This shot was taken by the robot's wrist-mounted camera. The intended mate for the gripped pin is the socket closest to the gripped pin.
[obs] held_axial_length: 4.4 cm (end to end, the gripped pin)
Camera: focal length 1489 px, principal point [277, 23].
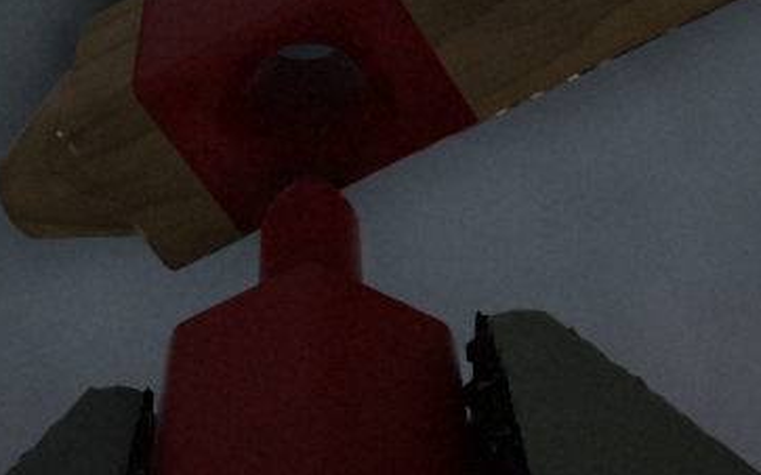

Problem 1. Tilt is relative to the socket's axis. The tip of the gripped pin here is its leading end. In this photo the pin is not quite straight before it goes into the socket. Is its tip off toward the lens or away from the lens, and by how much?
Away from the lens, 5°
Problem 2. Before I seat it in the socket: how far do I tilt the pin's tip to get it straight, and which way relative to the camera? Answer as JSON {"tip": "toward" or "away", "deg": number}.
{"tip": "toward", "deg": 5}
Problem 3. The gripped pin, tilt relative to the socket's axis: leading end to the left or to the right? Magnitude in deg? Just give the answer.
1° right
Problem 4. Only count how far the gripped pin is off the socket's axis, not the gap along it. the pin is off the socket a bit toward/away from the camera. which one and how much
away, 6.8 mm
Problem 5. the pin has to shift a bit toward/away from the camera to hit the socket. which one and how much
toward, 6.8 mm
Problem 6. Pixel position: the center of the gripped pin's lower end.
[310, 190]
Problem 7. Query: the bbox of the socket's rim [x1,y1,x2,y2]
[228, 41, 388, 175]
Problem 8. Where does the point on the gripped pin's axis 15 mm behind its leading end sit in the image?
[311, 314]
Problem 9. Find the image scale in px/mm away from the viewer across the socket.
11.7
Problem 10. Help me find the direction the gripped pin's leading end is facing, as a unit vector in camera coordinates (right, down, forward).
[0.02, -0.43, 0.90]
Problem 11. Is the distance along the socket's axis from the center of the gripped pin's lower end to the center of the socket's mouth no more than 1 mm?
Yes
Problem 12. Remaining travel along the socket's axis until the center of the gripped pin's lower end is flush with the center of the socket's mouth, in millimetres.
0.5 mm
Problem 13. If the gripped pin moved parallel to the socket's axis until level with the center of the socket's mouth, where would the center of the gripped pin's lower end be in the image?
[310, 186]
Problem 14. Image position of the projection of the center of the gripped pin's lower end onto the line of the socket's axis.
[308, 113]
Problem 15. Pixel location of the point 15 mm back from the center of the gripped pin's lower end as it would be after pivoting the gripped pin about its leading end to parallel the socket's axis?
[315, 328]
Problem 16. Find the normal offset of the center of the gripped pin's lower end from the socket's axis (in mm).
6.8
